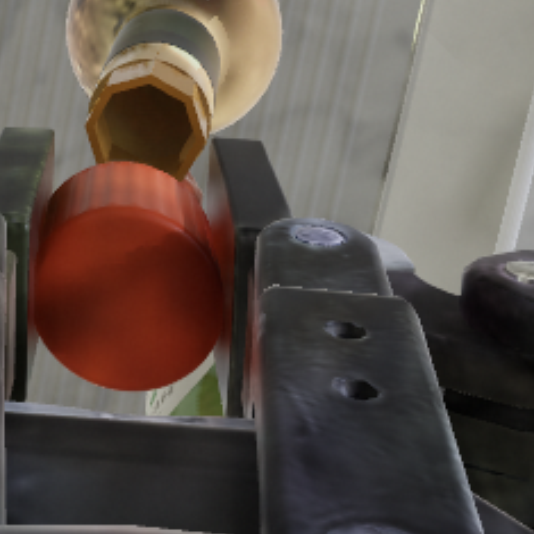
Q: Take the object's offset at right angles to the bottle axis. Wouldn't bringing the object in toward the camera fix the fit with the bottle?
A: Yes
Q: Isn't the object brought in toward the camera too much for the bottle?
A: No
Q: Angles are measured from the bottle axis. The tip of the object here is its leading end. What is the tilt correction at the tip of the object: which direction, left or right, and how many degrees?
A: Right, 6.2°
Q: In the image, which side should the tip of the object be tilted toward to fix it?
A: Right
